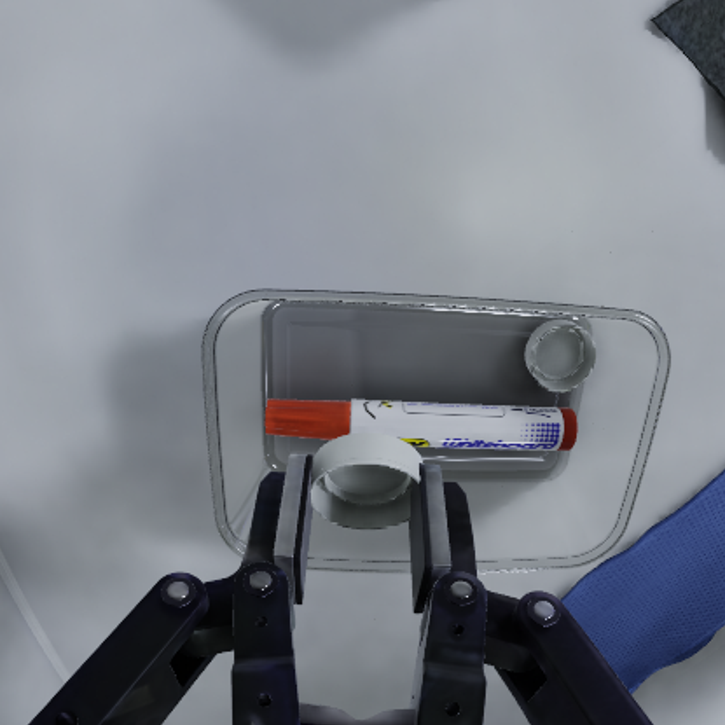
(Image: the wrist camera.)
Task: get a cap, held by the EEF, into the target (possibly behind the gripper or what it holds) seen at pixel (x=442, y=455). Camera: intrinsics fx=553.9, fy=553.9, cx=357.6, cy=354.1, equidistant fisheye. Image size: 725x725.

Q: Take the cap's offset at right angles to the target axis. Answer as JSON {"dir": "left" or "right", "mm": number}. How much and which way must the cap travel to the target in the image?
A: {"dir": "right", "mm": 24.1}
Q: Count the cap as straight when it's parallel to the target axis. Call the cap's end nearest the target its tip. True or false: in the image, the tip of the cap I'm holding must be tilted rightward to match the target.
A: False
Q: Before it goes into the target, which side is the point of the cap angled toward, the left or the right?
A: It's angled toward the right.
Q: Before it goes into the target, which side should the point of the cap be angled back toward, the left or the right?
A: It should be angled back toward the left.
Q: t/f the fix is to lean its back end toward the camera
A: true
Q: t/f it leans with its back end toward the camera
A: false
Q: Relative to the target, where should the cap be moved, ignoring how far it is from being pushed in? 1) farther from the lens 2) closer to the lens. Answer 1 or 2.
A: 1
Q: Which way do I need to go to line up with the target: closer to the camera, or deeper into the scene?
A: Deeper into the scene.
